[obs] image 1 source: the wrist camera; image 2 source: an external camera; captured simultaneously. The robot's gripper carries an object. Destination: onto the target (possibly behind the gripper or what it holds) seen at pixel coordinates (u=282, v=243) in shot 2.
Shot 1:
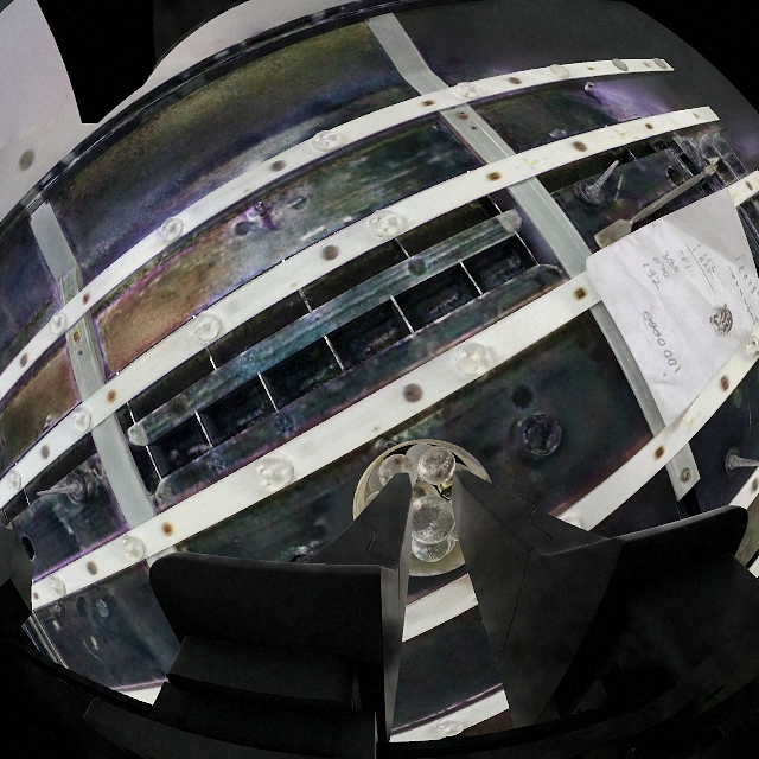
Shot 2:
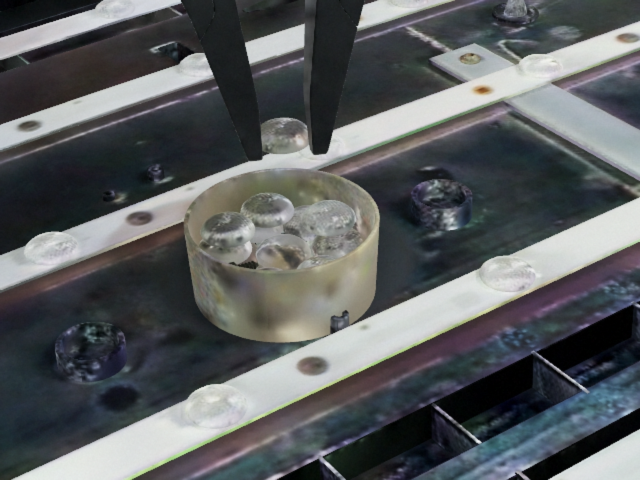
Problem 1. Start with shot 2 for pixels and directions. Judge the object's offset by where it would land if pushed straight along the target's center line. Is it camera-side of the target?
Yes.
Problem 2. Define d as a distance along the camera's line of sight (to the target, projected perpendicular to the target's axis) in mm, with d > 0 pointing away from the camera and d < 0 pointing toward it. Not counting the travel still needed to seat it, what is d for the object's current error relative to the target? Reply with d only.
-3.5
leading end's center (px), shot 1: (430,519)
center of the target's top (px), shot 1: (423,505)
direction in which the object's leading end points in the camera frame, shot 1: [0.01, 0.12, 0.99]
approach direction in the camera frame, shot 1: [0.03, 0.12, 0.99]
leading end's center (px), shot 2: (282,140)
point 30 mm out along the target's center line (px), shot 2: (278,150)
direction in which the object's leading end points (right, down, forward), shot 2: [0.04, 0.83, 0.55]
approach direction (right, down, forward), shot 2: [0.03, 0.84, 0.55]
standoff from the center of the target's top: 35.3 mm
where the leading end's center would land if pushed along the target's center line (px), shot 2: (287,249)
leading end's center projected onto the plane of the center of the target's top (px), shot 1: (420,497)
